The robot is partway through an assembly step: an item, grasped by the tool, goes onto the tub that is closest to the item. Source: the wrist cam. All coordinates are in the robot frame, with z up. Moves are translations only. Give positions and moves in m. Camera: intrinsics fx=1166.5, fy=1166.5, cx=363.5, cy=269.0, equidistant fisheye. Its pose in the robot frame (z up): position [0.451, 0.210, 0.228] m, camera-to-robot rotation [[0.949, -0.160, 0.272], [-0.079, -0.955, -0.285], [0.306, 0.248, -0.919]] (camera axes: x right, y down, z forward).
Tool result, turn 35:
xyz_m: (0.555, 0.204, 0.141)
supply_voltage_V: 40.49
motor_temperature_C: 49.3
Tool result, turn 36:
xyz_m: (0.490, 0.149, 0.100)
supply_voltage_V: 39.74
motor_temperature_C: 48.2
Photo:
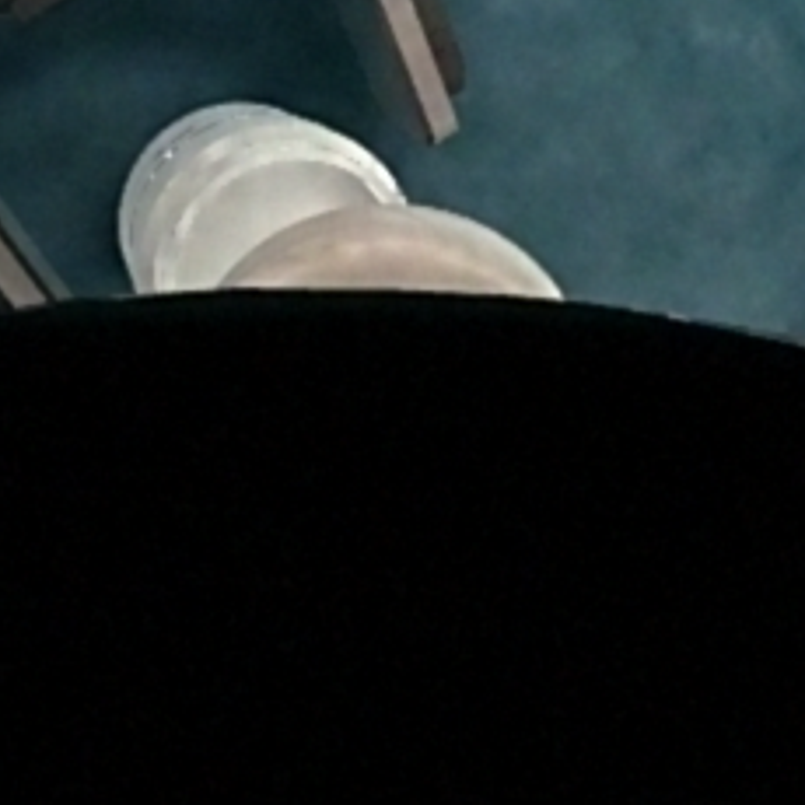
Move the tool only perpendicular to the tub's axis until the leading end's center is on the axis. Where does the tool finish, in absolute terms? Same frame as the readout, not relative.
(0.488, 0.156, 0.100)

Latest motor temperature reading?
48.2 C

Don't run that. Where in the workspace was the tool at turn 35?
(0.555, 0.204, 0.141)

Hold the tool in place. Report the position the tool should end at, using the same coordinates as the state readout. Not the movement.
(0.490, 0.149, 0.100)
